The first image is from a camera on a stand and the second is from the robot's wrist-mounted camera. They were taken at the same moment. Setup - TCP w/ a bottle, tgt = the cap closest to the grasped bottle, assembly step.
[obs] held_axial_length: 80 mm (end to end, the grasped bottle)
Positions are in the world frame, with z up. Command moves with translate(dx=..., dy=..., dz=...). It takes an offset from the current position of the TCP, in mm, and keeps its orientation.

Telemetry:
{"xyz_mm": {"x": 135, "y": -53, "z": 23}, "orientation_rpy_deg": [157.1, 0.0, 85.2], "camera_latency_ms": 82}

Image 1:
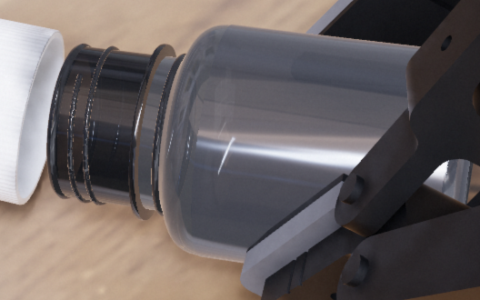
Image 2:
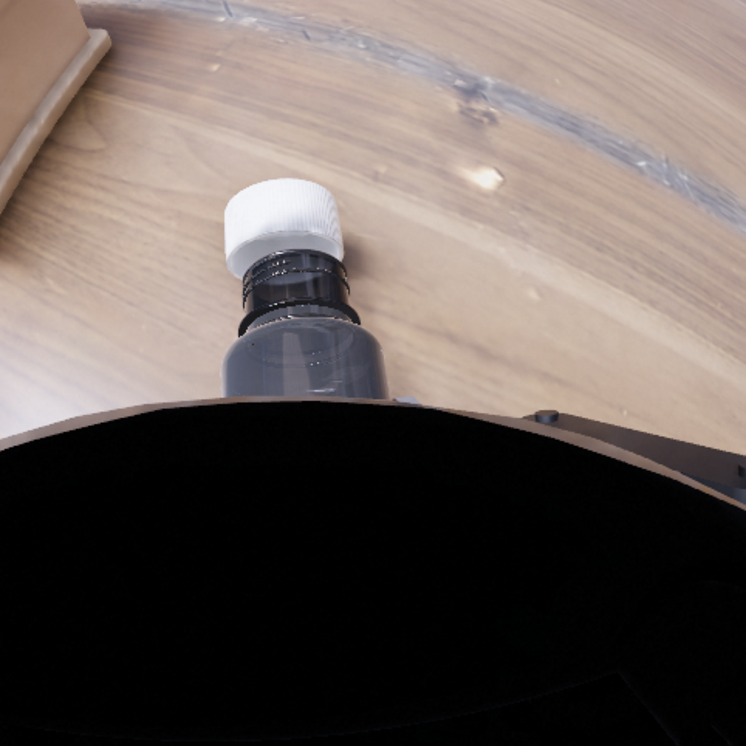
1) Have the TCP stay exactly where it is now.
translate(dx=0, dy=0, dz=0)
